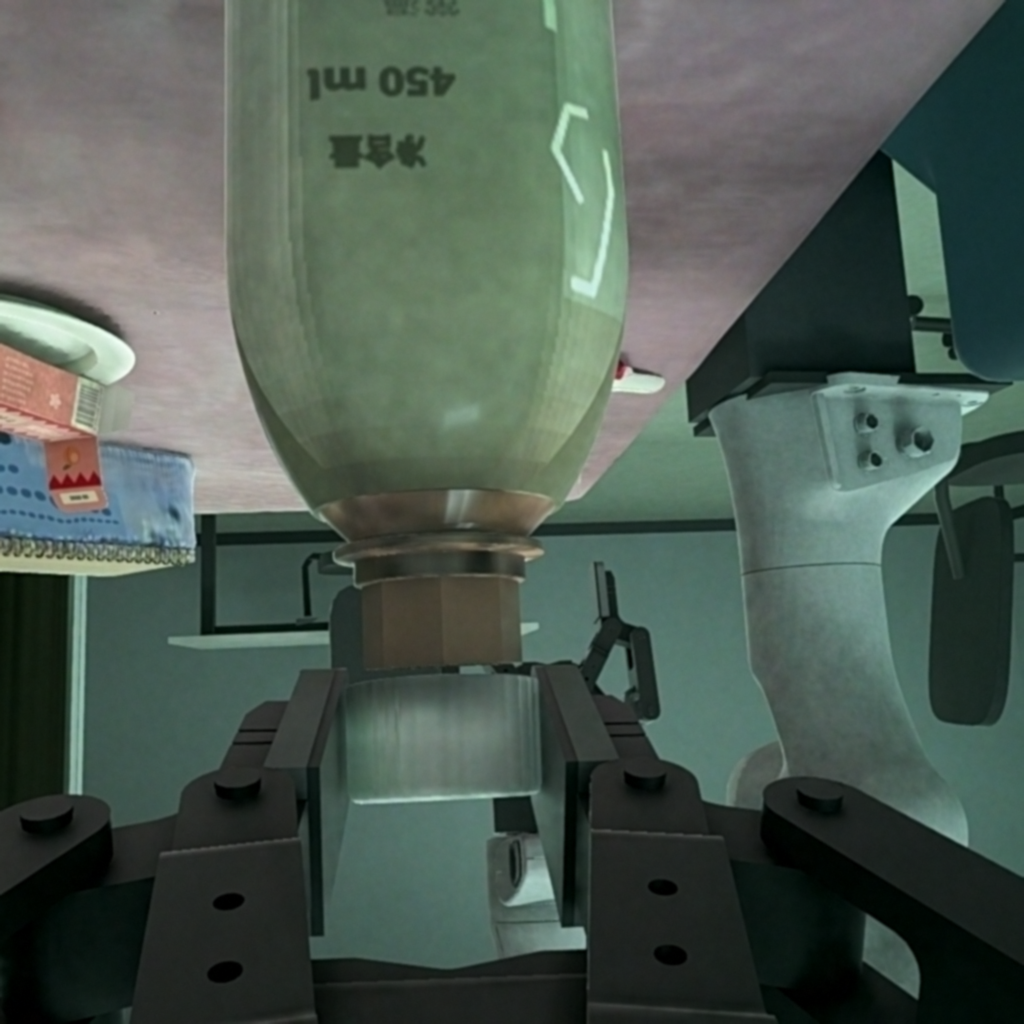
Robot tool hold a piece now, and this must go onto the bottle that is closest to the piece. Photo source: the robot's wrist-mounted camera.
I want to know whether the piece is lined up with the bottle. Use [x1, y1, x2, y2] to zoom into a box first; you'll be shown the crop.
[250, 610, 560, 920]
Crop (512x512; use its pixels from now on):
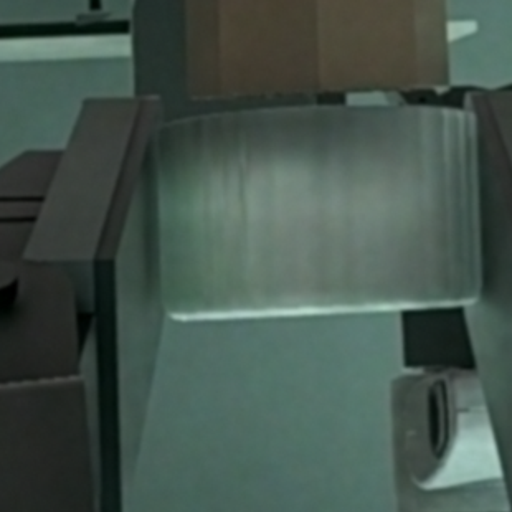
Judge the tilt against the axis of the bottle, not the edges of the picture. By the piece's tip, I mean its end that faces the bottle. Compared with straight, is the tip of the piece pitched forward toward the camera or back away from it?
The tip is pitched back away from the camera.
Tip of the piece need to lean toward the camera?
Yes
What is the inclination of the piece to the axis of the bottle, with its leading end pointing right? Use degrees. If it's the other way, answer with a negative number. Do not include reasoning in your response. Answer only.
0.2
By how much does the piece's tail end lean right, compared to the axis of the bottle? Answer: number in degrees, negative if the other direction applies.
-0.2
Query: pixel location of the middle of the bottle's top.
(320,93)
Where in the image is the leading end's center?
(318,123)
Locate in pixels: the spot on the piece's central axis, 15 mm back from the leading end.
(324,295)
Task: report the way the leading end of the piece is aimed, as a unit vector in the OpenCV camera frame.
[-0.05, -0.96, 0.26]
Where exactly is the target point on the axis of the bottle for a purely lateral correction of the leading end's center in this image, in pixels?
(321,123)
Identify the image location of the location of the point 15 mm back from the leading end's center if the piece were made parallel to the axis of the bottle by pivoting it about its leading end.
(324,294)
